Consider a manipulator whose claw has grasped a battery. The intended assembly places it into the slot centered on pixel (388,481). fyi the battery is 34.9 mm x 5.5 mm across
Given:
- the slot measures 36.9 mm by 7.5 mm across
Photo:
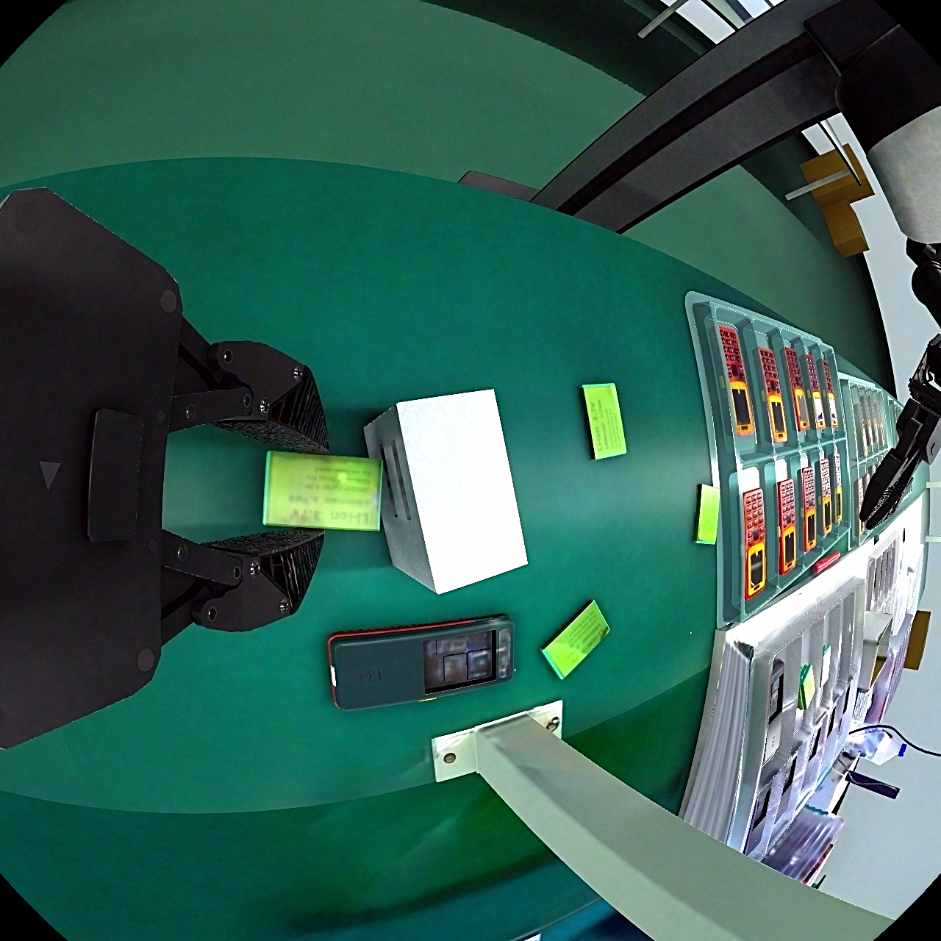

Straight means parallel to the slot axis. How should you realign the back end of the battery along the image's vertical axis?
Tilt it down
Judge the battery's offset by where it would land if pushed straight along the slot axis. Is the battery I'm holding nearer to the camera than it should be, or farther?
It's nearer than it should be.
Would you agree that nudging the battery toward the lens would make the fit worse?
Yes
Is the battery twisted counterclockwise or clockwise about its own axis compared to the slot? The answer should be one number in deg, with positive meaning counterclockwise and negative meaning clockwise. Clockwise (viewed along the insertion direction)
2
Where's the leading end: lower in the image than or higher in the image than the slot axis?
Lower
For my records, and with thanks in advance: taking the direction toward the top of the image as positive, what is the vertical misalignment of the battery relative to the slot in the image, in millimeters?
-6.0 mm
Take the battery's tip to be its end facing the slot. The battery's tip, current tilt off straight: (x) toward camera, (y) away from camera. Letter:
x
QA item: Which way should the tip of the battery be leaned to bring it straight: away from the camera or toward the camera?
The tip should be leaned 5° away from the camera.
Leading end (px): (380, 495)
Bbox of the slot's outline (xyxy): [379, 444, 397, 517]
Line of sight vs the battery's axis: 82 degrees
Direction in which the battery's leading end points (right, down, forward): [0.94, 0.07, 0.33]
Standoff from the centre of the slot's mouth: 6.8 mm
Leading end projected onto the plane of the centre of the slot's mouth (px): (394, 492)
